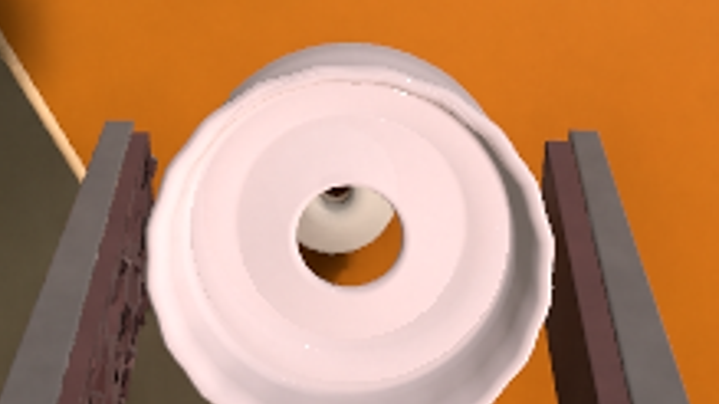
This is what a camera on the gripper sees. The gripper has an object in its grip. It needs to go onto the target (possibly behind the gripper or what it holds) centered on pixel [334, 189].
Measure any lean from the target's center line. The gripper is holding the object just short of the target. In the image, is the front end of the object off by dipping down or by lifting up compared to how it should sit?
up
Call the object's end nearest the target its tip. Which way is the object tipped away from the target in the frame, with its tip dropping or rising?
rising
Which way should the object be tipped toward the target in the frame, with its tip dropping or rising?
dropping
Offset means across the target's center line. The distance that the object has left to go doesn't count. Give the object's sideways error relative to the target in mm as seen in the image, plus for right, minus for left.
+2.2 mm
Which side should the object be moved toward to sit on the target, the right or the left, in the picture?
left
